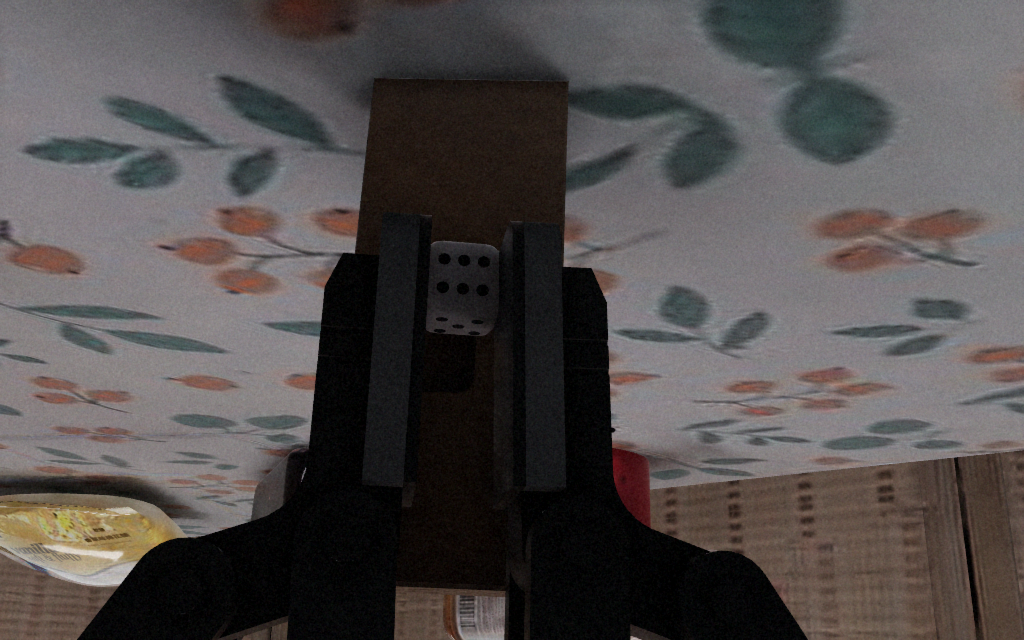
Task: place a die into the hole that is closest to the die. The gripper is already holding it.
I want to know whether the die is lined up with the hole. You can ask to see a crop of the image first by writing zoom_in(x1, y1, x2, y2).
zoom_in(360, 230, 580, 450)
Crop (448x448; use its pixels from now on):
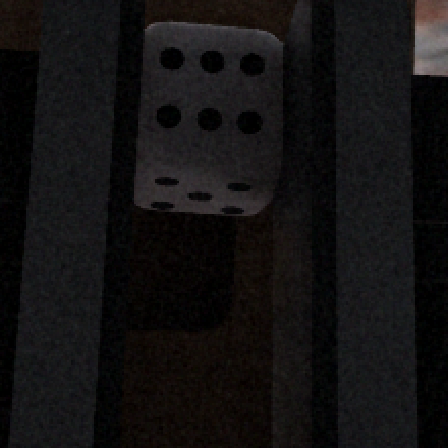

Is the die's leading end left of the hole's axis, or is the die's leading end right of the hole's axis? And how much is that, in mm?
Right, 5.9 mm

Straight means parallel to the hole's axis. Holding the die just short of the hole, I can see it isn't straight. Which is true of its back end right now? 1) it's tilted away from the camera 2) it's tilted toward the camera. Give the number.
2

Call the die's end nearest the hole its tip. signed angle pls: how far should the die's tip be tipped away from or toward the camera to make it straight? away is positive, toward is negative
-3°

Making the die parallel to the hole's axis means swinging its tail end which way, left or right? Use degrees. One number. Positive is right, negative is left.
-9

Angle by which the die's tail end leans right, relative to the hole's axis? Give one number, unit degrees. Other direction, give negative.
9
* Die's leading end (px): (198, 148)
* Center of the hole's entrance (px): (156, 253)
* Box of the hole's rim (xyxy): [71, 177, 239, 332]
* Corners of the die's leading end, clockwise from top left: (129, 75), (273, 86), (267, 223), (120, 213)
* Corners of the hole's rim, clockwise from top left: (85, 177), (239, 182), (230, 332), (71, 327)
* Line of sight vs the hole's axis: 19 degrees
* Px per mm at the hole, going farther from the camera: 10.4
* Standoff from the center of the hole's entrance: 25.3 mm
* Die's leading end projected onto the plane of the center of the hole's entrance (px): (223, 248)
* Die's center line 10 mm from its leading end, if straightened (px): (185, 100)
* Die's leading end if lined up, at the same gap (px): (121, 155)
